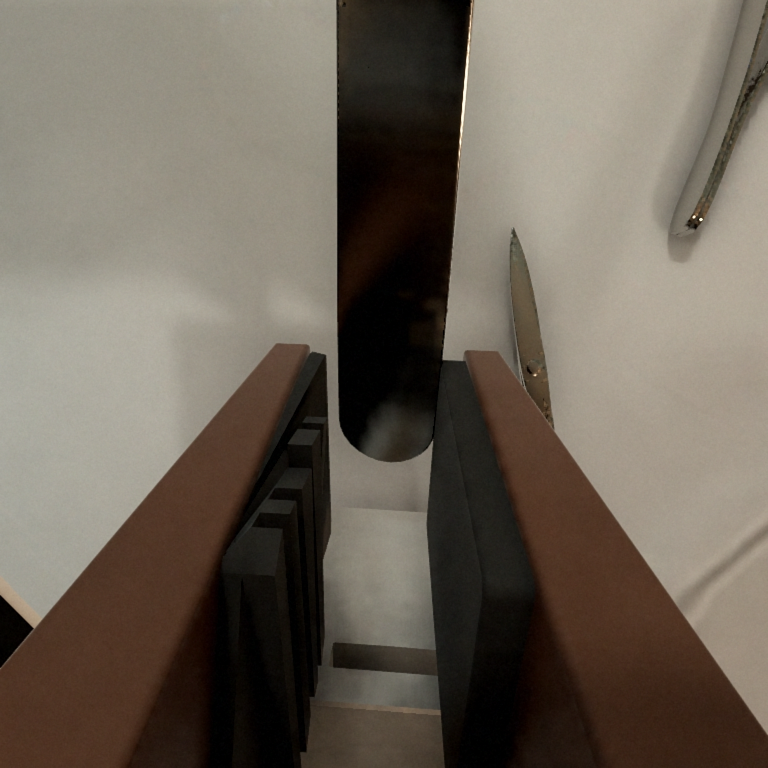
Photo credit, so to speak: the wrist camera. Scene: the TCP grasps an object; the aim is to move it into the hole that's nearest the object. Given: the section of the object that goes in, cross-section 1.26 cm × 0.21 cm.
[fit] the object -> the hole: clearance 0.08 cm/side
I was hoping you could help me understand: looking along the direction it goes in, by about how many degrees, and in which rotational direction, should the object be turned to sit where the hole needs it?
7° counterclockwise
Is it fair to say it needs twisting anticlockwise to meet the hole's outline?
Yes
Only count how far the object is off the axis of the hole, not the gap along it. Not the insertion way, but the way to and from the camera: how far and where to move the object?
16.8 mm closer to the camera
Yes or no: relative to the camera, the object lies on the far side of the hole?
Yes
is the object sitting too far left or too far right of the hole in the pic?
too far left
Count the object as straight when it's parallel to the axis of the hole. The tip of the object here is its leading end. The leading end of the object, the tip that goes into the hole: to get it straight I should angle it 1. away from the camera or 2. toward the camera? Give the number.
2
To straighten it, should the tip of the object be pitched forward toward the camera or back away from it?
The tip should be pitched forward toward the camera.
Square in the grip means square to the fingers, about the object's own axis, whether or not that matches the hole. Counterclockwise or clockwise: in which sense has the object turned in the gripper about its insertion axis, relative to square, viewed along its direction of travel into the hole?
Clockwise
